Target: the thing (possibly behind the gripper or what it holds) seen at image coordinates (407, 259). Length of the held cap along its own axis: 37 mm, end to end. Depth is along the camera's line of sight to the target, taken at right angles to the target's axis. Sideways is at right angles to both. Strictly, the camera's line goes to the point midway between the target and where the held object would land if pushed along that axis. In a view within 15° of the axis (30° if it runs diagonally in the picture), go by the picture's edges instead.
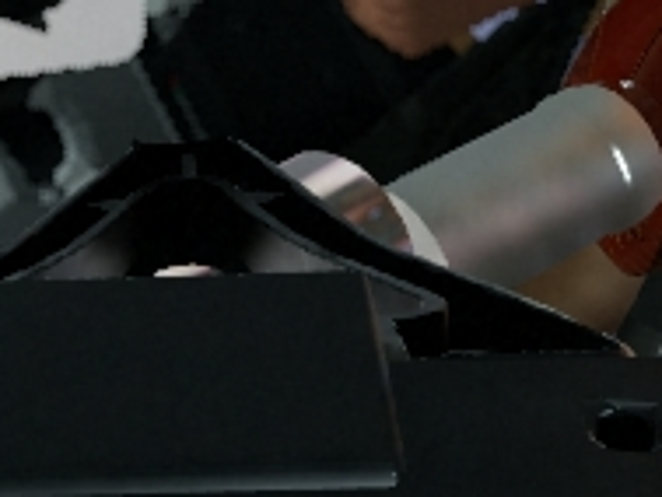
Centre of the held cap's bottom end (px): (343, 237)
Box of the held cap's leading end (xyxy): [275, 150, 418, 324]
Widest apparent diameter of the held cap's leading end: 192 px
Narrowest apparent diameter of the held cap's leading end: 116 px
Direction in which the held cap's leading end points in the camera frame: [0.73, -0.31, 0.60]
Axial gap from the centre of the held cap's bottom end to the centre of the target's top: 6 mm
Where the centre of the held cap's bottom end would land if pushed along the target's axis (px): (380, 218)
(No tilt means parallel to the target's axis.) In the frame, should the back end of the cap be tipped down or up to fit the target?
up
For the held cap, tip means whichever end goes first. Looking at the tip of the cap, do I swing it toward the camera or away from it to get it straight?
Toward
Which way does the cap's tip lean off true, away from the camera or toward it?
Away
